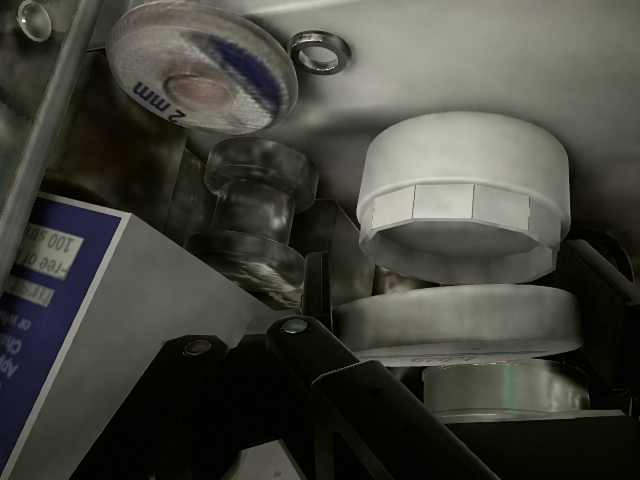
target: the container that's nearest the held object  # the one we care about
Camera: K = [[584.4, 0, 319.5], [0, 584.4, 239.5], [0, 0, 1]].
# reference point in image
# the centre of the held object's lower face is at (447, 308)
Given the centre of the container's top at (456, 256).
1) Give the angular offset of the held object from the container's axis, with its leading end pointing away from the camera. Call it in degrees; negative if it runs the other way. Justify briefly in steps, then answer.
Leading end at (447, 308)
10 mm back along its center line: (450, 346)
If it were straight, that would be at (444, 345)
The difference has a component of 0.7 px away from the camera
At about 0.76 px/mm, that's 0.7 / 0.76 = 0.9 mm
Its back end leans asin(0.9 / 10) = 5° that way, so its leading end points toward the camera
So: -5

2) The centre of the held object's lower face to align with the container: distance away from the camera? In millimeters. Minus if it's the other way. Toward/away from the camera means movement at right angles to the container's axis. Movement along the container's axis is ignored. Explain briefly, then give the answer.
Leading end at (447, 308), container at (456, 256)
Gap along the axis ≈ 18.6 mm
Pushed straight on, it lands at (452, 243)
Its miss has a component of 13.5 px toward the camera
Scale that way ≈ 1.23 px/mm
Offset = 13.5 / 1.23 = 11.0 mm
So: 11.0

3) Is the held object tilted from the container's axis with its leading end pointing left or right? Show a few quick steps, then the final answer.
Leading end at (447, 308)
10 mm back along its center line: (450, 346)
If it were straight, that would be at (444, 345)
The difference has a component of 6.9 px right
At about 3.96 px/mm, that's 6.9 / 3.96 = 1.7 mm
Its back end leans asin(1.7 / 10) = 10° that way, so its leading end points left
So: left
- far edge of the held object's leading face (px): (444, 324)
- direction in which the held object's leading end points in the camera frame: [-0.04, -0.96, 0.28]
